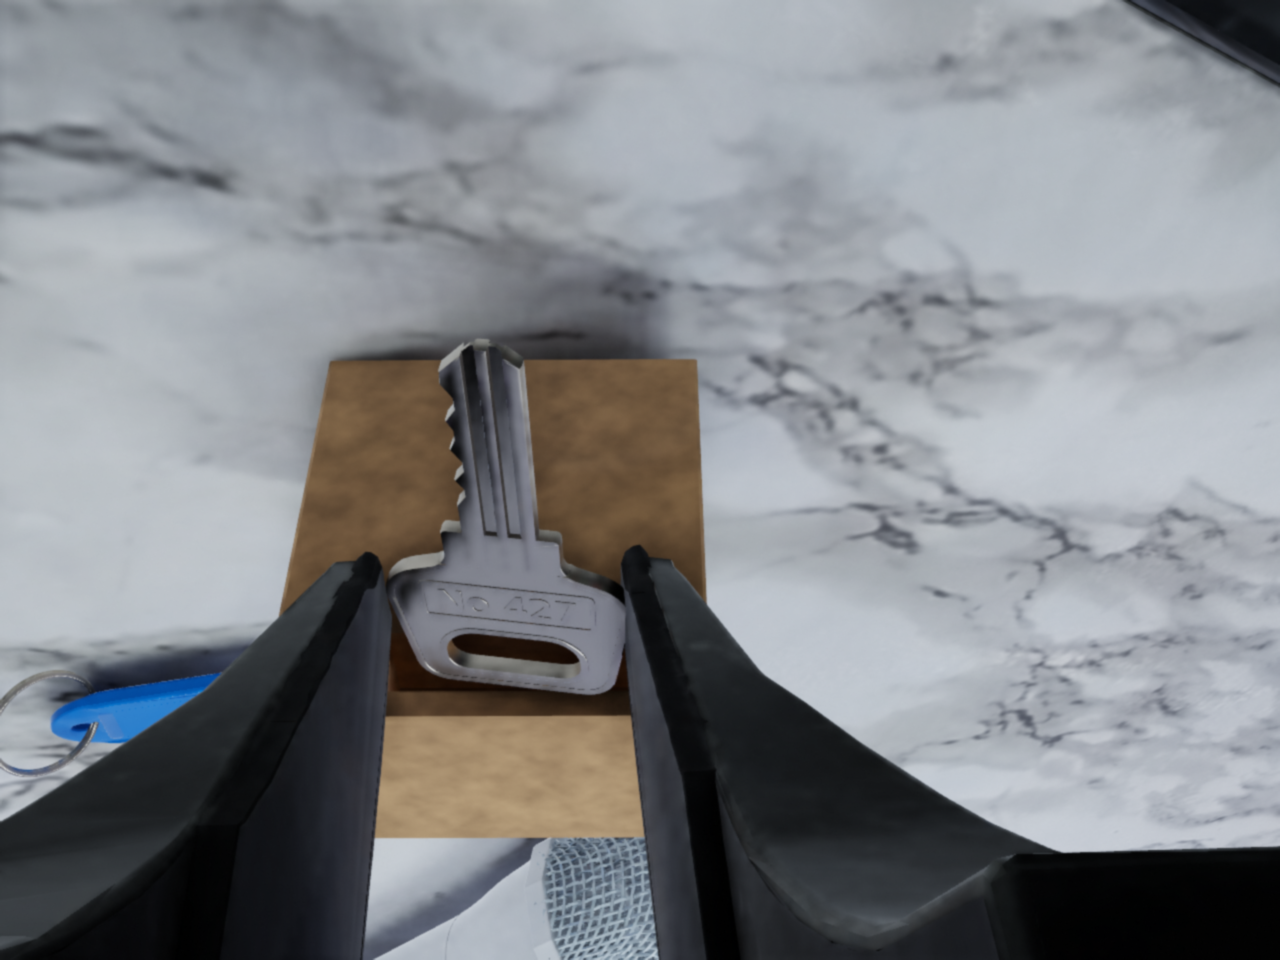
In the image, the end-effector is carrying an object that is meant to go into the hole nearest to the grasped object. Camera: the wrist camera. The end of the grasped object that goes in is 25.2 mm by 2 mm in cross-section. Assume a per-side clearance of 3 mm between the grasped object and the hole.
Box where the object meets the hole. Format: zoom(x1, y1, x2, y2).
zoom(170, 310, 810, 950)
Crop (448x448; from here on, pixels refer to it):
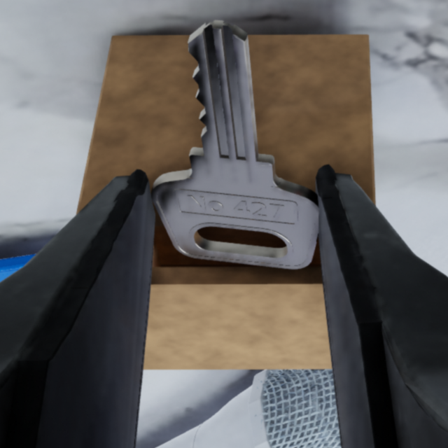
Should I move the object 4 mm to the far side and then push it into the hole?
Not yet. Twist the object 7.8° counterclockwise, as seen from its rear end. Then make that move, and push it straight in.
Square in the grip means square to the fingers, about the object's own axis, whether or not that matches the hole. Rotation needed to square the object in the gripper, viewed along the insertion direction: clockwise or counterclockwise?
Counterclockwise
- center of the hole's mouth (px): [240, 245]
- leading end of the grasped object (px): [244, 259]
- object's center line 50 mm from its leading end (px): [216, 32]
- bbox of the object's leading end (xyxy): [179, 247, 309, 272]
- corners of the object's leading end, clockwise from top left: [182, 247], [309, 261], [307, 272], [179, 257]
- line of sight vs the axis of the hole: 33.3°
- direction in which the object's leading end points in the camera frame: [0.00, 0.67, 0.75]
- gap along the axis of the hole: 2 mm
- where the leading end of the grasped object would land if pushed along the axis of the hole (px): [245, 265]
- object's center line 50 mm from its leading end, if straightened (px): [215, 39]
